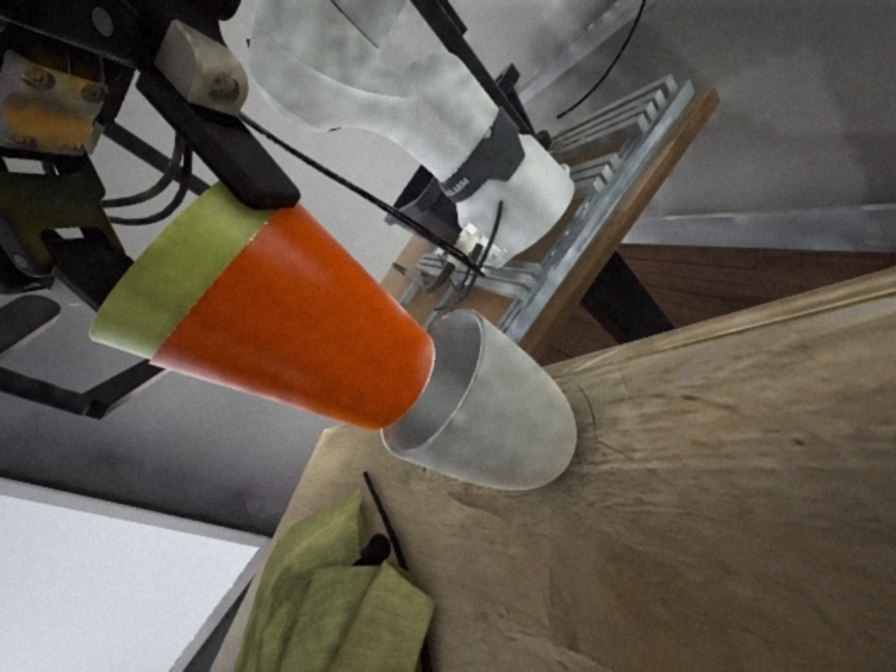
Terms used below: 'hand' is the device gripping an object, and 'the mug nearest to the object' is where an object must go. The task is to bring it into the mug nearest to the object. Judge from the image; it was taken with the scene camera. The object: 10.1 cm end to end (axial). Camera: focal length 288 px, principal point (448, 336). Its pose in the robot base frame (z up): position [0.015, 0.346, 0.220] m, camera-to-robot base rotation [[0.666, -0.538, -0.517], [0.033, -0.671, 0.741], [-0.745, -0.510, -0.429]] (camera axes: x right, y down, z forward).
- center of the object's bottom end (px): (395, 377)
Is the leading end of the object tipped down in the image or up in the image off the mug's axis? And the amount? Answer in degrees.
down, 3°
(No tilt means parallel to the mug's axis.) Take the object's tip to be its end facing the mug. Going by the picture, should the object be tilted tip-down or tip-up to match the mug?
tip-up
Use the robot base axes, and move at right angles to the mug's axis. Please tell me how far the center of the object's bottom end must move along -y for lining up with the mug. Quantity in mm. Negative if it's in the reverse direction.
-9
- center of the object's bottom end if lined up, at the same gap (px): (403, 361)
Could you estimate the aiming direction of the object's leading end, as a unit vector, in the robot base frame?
[-0.16, 0.08, -0.98]
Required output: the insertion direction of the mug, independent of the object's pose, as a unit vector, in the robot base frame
[0.00, 0.00, -1.00]
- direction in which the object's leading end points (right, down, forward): [0.63, 0.54, 0.56]
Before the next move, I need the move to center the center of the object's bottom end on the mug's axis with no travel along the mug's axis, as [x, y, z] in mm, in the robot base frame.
[5.3, 8.7, 0.0]
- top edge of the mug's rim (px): (462, 311)
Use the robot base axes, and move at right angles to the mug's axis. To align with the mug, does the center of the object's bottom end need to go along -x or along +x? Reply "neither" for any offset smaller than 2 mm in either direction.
+x
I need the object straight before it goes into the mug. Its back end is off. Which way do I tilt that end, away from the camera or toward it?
Away from the camera.
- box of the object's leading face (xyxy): [360, 332, 435, 430]
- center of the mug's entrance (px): (426, 374)
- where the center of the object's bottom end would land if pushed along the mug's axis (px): (419, 390)
